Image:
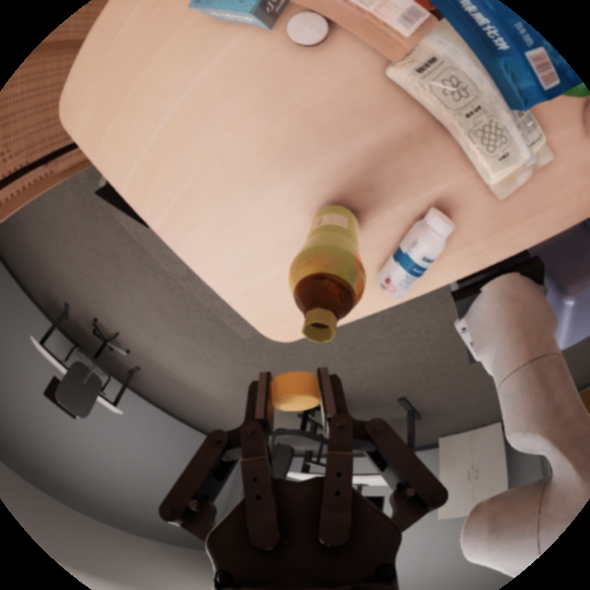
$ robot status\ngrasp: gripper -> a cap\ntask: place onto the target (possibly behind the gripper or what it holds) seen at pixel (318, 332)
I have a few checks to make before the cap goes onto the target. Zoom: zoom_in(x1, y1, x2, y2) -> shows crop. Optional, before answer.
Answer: zoom_in(250, 290, 390, 430)
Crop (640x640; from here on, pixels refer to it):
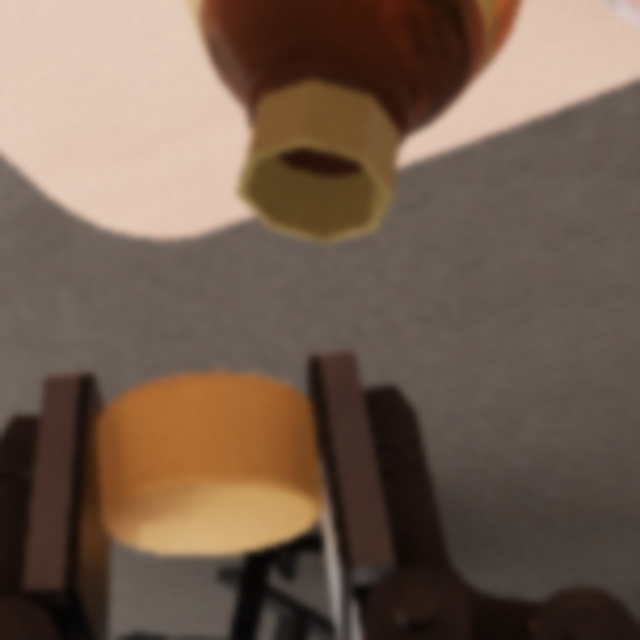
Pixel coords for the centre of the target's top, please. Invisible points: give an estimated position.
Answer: (314, 194)
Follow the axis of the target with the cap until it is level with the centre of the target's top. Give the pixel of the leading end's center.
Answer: (254, 203)
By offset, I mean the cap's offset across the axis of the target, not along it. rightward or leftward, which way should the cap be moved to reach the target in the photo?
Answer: rightward
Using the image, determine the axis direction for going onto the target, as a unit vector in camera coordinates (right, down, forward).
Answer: [0.20, -0.66, 0.72]
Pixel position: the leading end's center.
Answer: (205, 418)
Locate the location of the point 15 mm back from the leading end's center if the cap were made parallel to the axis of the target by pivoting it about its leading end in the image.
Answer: (183, 512)
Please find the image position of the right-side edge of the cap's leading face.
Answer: (312, 414)
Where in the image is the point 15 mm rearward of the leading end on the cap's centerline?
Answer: (212, 515)
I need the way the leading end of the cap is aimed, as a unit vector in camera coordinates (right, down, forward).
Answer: [-0.06, -0.70, 0.71]
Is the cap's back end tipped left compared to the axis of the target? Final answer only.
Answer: No
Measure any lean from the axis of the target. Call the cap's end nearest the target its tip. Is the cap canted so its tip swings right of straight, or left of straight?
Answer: Left
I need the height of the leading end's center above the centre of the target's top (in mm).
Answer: 40.1 mm
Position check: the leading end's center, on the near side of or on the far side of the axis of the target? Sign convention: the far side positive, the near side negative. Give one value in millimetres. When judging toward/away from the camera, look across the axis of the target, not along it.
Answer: 5.4
